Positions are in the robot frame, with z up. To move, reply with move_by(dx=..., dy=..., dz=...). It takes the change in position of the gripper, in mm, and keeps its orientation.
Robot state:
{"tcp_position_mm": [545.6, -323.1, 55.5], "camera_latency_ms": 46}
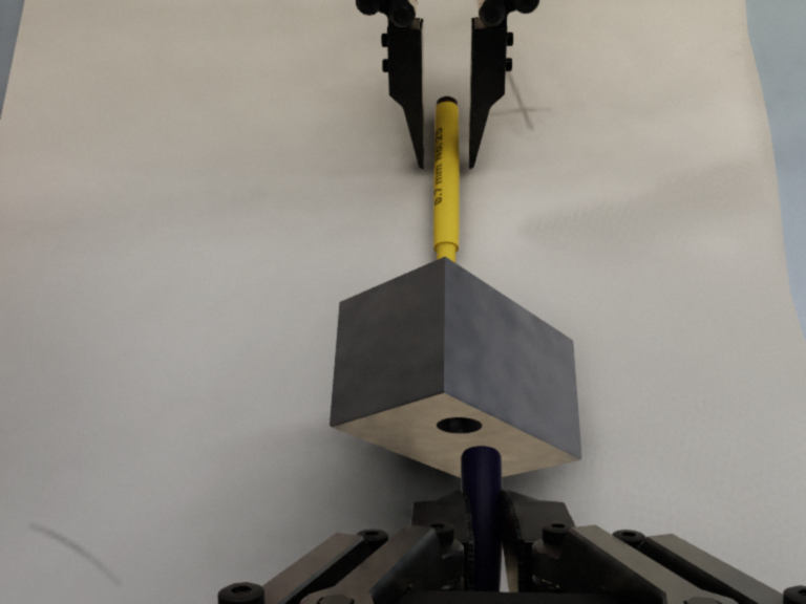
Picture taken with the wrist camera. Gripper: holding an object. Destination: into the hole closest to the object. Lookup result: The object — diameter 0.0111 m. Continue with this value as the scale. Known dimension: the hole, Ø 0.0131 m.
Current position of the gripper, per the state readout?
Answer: [545.6, -323.1, 55.5]
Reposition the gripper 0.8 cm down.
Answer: move_by(dx=0.0, dy=0.0, dz=-8.0)
